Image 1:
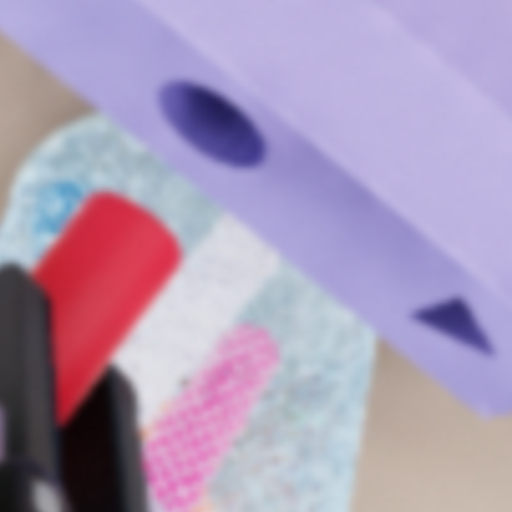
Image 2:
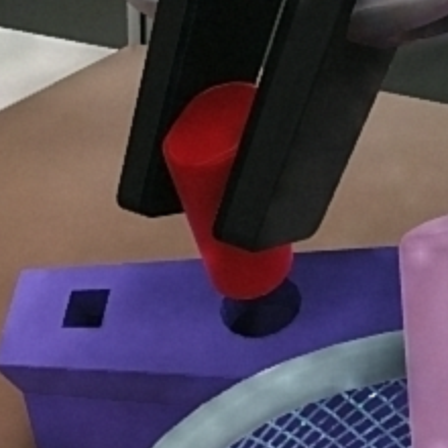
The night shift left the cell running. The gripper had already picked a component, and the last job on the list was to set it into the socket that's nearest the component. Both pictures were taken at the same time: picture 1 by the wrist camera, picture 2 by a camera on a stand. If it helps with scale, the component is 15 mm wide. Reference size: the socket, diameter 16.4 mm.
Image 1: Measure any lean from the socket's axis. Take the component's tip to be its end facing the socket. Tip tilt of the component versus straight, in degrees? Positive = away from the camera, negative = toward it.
-3°

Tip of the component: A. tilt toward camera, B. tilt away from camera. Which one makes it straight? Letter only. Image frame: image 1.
B

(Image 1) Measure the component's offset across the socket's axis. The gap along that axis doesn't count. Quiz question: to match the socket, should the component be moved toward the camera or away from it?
Toward it
